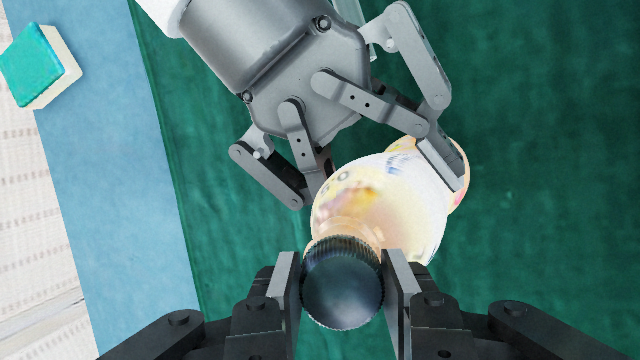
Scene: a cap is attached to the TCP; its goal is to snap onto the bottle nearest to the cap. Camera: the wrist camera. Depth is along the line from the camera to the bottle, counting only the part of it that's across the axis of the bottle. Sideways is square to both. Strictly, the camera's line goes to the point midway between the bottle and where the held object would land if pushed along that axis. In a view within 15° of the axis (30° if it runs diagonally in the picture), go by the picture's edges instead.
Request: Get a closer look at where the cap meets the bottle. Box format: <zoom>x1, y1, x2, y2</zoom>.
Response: <zoom>270, 170, 460, 360</zoom>
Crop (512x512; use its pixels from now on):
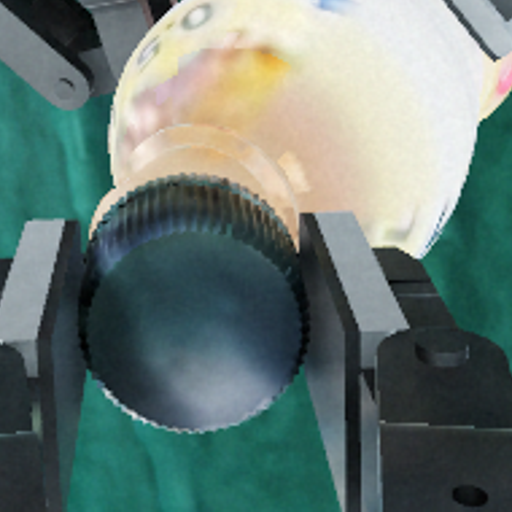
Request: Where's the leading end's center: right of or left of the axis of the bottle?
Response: Right
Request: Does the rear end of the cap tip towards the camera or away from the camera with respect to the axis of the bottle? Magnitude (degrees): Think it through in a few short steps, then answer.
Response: Leading end at [190, 276]
10 mm back along its center line: [192, 307]
If it were straight, that would be at [161, 306]
The difference has a component of 17.7 px towards the camera
At about 6.44 px/mm, that's 17.7 / 6.44 = 2.7 mm
Its rear end leans asin(2.7 / 10) = 16° that way, so its leading end points away from the camera
Answer: 16 degrees towards
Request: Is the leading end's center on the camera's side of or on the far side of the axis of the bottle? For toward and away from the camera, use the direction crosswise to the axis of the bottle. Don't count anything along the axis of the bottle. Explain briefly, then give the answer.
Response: Leading end at [190, 276], bottle at [164, 257]
Gap along the axis ≈ 8.8 mm
Pushed straight on, it lands at [213, 251]
Its miss has a component of 38.9 px towards the camera
Scale that way ≈ 5.85 px/mm
Offset = 38.9 / 5.85 = 6.6 mm
Answer: Camera's side
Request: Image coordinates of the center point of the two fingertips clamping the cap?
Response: [193, 305]
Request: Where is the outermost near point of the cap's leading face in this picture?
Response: [258, 194]
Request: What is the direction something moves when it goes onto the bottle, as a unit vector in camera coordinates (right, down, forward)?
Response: [0.42, -0.21, 0.88]
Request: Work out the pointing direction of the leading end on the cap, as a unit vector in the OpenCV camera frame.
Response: [0.02, -0.20, 0.98]
